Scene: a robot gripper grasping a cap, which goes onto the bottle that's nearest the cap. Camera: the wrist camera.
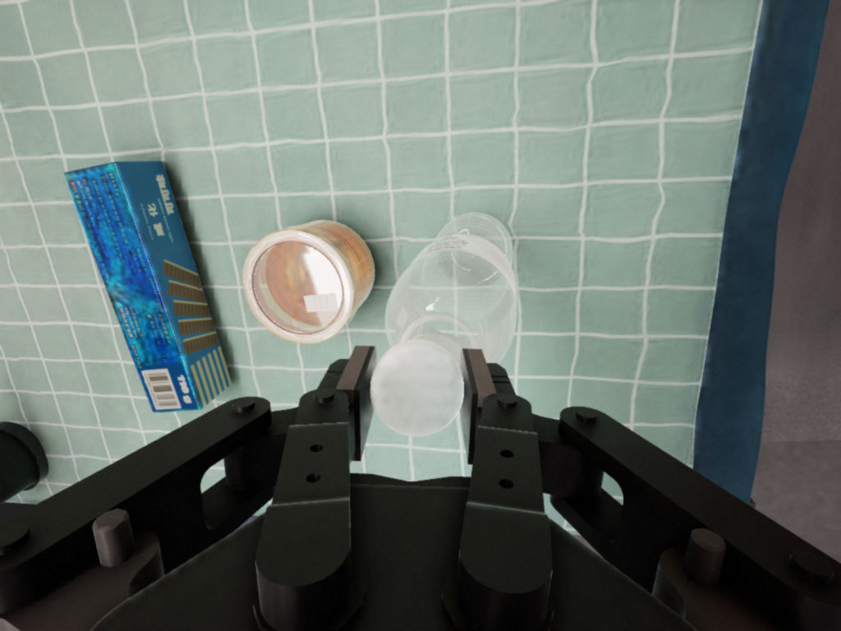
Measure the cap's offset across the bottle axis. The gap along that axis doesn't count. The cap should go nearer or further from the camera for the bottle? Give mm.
Nearer, 4 mm.

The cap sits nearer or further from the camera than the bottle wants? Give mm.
Further, 4 mm.

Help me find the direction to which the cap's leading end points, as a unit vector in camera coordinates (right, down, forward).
[0.00, -0.03, 1.00]

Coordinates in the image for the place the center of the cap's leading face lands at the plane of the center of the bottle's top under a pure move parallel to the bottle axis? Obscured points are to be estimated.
[421, 372]

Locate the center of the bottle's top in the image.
[433, 367]

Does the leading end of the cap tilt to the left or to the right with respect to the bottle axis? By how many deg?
Left, 4°

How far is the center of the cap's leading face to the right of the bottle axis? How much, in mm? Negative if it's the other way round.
-3

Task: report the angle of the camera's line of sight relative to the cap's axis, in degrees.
10°

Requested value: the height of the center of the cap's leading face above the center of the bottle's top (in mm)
8 mm

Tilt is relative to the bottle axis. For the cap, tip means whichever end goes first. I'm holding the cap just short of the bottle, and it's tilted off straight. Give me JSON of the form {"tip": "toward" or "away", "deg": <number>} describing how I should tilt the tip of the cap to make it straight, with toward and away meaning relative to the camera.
{"tip": "toward", "deg": 20}

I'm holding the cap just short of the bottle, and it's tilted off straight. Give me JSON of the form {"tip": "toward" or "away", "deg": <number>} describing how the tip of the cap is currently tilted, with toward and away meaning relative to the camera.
{"tip": "away", "deg": 20}

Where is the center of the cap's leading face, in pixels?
[417, 383]

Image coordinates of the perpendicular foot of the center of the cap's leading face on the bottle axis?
[429, 377]
